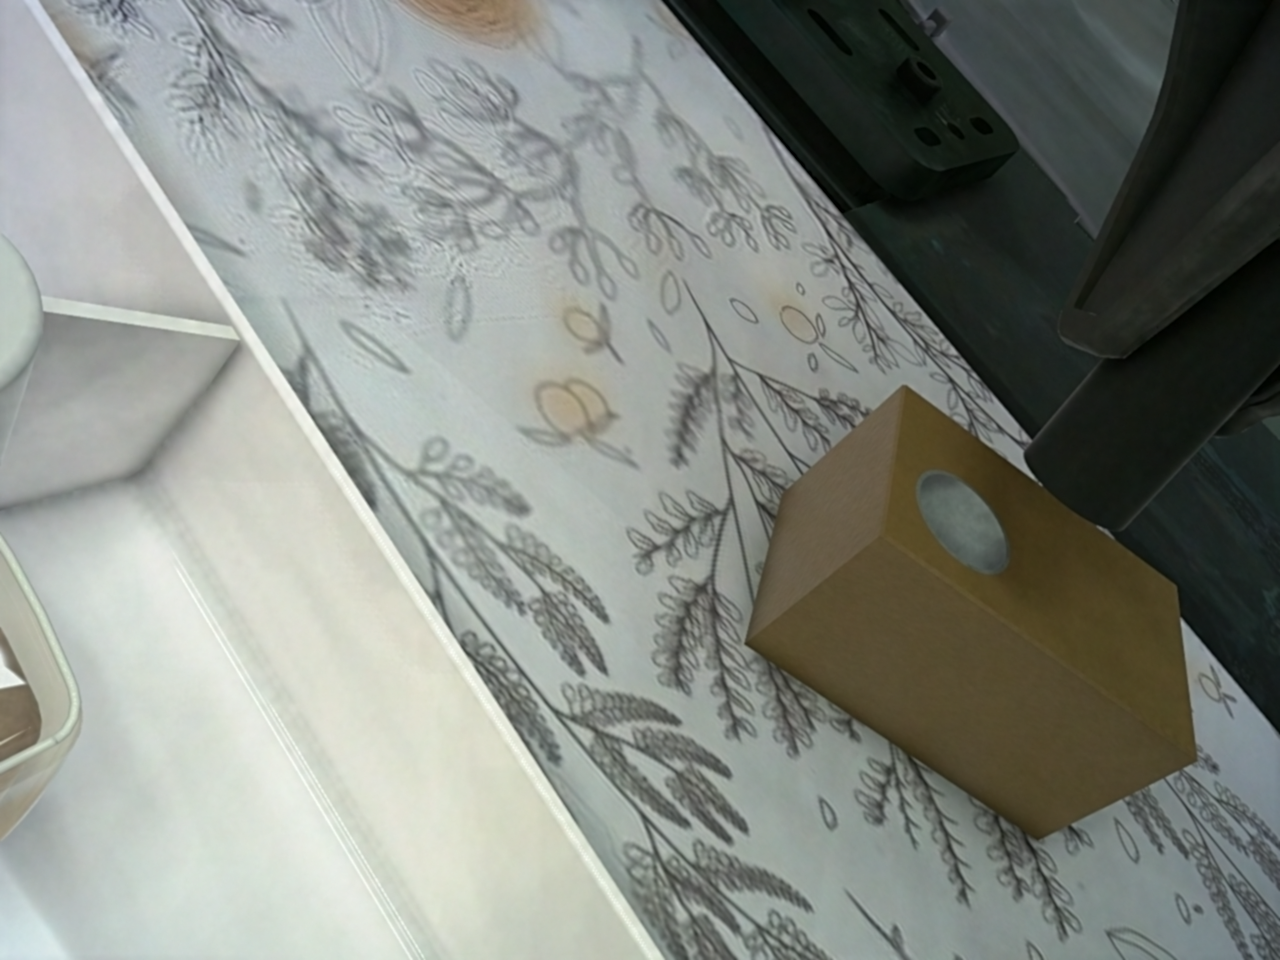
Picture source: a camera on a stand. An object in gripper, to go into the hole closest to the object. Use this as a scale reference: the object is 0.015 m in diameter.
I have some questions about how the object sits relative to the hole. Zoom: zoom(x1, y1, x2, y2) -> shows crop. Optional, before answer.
zoom(690, 110, 1280, 700)
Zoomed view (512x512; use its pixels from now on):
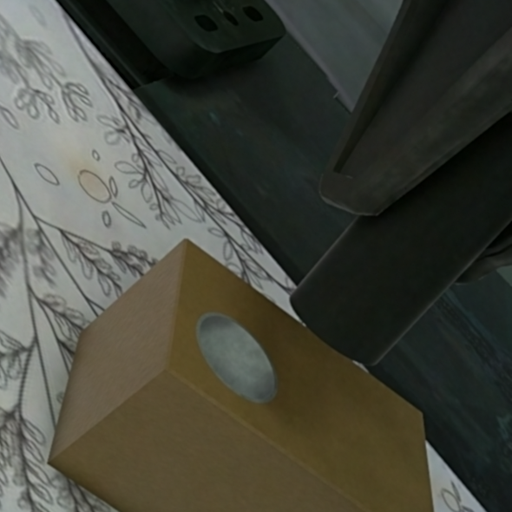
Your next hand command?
Tilt the object's tail end 11° toward the bottom of the picture and 9° toward the viewer, pivoting on its leading end. Shift the object 5 mm toward the top of the picture and 7 mm away from the viewer. Then push it straight in.
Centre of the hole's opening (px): (237, 356)
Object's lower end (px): (332, 329)
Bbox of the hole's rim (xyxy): [199, 315, 274, 399]
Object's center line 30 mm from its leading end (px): (486, 158)
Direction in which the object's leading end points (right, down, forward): [-0.49, 0.74, 0.47]
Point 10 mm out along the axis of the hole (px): (283, 321)
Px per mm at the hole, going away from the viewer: 3.2
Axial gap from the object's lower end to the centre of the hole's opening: 19 mm
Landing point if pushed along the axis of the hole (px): (239, 397)
